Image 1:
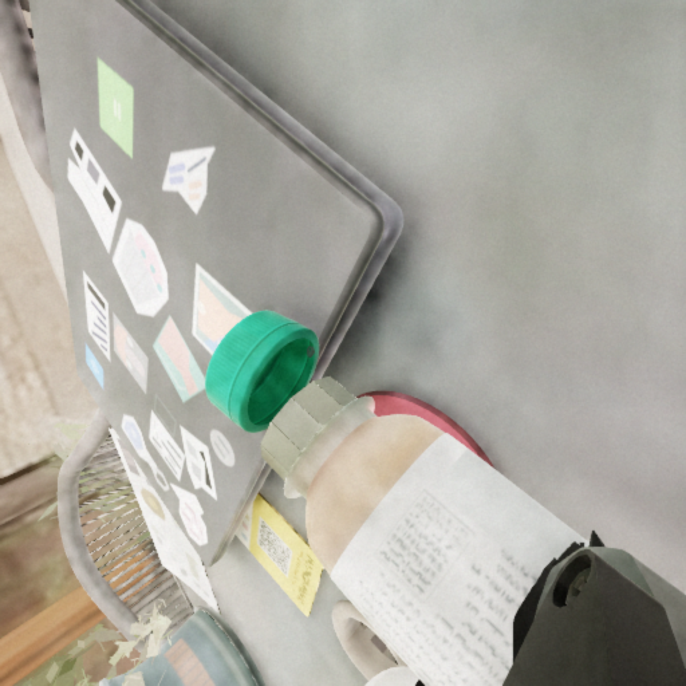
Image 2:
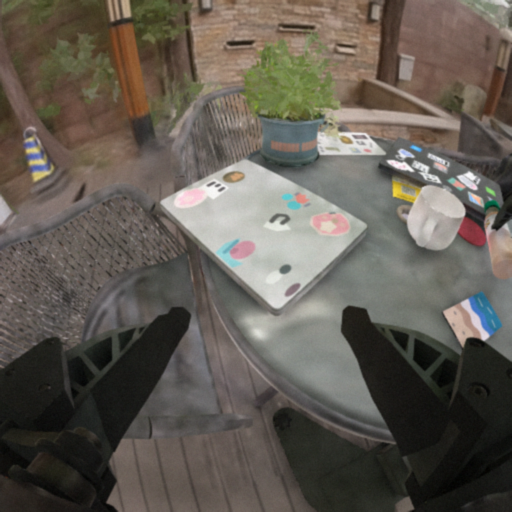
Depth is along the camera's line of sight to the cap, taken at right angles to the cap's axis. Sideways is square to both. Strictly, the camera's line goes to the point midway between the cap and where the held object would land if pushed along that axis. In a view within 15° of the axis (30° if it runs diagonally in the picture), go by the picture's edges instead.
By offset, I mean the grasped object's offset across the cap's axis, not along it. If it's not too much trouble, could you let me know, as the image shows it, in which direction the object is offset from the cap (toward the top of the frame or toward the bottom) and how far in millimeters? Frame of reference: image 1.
Toward the bottom of the frame, 6.9 mm

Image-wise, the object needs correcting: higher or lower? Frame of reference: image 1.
Higher

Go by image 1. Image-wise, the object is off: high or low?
Low

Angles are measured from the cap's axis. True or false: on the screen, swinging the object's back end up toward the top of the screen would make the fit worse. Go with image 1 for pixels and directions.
False

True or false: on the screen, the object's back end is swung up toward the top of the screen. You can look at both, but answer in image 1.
False
